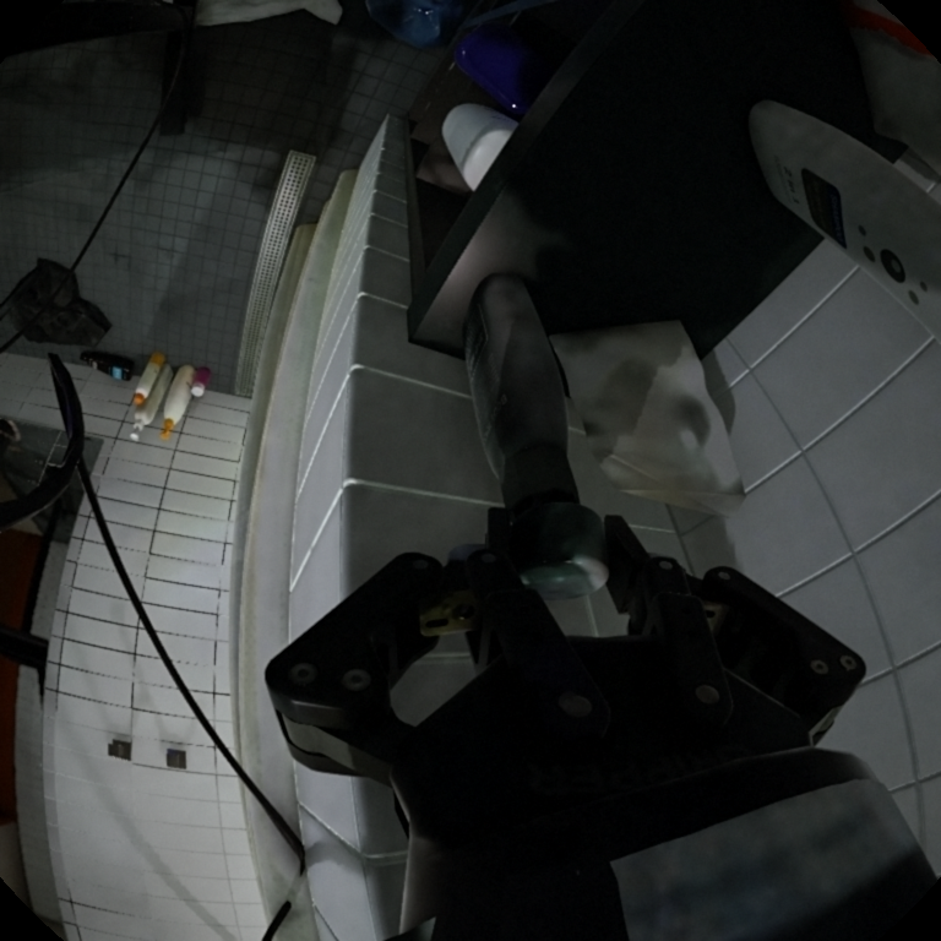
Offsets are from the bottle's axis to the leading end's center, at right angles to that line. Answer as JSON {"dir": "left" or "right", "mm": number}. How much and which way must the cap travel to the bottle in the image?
{"dir": "left", "mm": 2.6}
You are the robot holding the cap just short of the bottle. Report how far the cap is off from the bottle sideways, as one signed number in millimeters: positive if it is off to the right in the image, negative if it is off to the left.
+2.6 mm
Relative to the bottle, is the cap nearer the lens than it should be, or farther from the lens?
Nearer
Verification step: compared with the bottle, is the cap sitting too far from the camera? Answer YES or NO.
NO
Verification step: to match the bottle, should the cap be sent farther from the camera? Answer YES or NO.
YES
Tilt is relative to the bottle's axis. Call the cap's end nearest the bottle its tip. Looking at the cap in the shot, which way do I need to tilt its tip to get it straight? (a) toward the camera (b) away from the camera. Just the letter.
a
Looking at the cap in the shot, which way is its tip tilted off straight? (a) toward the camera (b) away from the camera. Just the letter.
b
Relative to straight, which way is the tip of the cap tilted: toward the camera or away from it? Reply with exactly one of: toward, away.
away
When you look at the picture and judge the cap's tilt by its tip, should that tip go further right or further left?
The tip should go further left.
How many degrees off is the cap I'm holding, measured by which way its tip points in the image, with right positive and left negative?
9°
